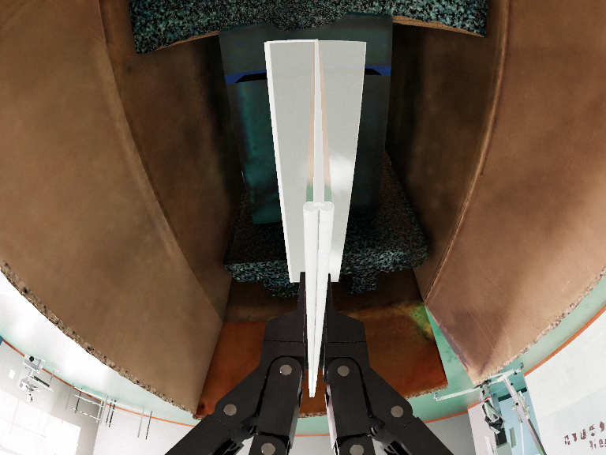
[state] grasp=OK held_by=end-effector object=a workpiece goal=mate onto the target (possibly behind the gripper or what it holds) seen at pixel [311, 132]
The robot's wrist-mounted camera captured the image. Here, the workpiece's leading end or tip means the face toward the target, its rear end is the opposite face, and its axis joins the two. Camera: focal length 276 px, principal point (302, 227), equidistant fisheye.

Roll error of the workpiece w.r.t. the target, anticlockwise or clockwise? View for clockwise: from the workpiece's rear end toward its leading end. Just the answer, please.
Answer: Clockwise

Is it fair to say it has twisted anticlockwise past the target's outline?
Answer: No

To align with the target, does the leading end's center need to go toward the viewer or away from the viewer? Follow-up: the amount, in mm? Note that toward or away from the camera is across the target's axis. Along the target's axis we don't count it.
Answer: 0 mm

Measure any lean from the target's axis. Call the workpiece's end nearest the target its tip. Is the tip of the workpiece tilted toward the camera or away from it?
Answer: toward

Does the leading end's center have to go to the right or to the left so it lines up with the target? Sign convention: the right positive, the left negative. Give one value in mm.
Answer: 0

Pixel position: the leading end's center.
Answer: (315, 202)

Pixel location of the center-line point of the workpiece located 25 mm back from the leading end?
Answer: (315, 231)

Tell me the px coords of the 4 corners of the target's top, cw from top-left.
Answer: (216, 25), (393, 17), (376, 218), (253, 223)

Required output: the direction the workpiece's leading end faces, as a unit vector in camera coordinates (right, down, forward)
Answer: [0.01, -0.76, 0.66]

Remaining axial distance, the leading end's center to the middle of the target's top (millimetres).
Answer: Can't tell exactly from this far: about 96 to 125 mm. A closer look would settle it.

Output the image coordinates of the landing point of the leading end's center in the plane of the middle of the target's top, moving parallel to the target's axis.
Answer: (311, 132)

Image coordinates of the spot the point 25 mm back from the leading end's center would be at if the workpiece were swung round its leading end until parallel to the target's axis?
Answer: (316, 227)
